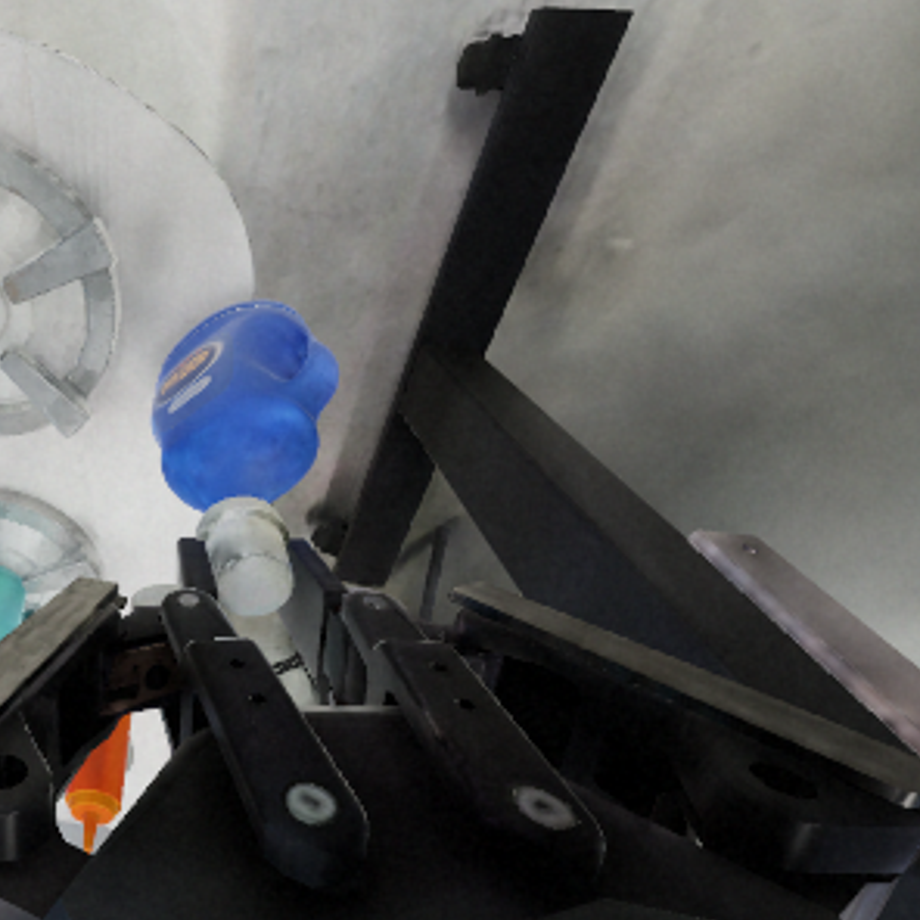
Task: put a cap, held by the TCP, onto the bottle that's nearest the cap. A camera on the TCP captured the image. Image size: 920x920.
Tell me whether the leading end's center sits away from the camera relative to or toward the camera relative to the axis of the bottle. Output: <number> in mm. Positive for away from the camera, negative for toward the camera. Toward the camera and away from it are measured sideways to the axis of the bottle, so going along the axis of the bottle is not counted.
0.3
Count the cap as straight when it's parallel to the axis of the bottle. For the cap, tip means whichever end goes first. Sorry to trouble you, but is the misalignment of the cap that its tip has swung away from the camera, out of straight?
Yes
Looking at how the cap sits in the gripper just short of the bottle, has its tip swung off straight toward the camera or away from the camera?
Its tip has swung 7° away from the camera.
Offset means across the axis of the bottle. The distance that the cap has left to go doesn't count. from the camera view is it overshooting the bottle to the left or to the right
to the left
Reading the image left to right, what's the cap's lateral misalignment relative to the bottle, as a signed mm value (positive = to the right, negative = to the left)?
-3.7 mm
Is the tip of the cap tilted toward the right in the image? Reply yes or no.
no
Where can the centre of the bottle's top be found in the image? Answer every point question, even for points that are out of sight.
(246, 484)
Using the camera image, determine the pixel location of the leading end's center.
(239, 535)
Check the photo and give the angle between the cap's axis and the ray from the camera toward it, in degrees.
32°
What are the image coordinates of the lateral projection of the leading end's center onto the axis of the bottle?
(252, 533)
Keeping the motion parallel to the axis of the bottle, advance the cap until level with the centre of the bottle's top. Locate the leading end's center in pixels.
(235, 486)
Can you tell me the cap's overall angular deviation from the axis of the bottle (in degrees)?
9°
